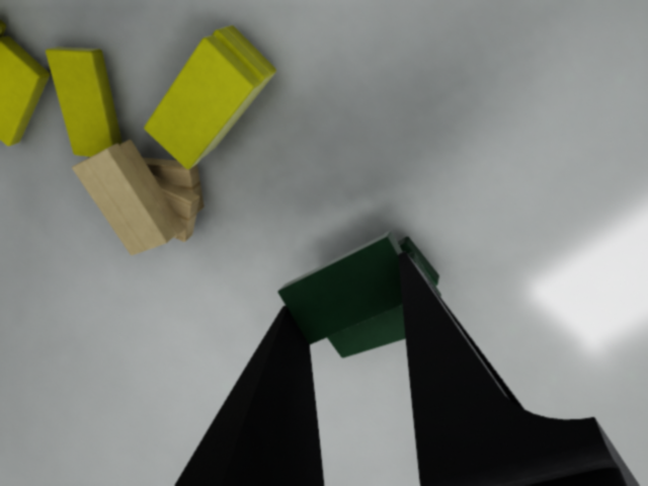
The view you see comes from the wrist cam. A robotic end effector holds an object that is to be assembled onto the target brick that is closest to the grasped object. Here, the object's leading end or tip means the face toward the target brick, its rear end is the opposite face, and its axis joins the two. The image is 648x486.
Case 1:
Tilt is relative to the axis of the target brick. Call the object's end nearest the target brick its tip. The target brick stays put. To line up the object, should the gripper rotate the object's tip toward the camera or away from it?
Rotate the tip 12° toward the camera.
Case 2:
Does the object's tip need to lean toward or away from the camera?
It needs to lean toward the camera.
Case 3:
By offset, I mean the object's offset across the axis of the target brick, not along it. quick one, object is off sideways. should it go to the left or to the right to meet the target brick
to the right
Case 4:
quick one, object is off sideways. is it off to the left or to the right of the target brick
to the left
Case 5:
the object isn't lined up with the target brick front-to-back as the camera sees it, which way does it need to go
back, away from the camera
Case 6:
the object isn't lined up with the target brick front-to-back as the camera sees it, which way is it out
forward, toward the camera
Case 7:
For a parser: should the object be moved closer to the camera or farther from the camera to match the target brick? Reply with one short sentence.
It should be moved farther from the camera.
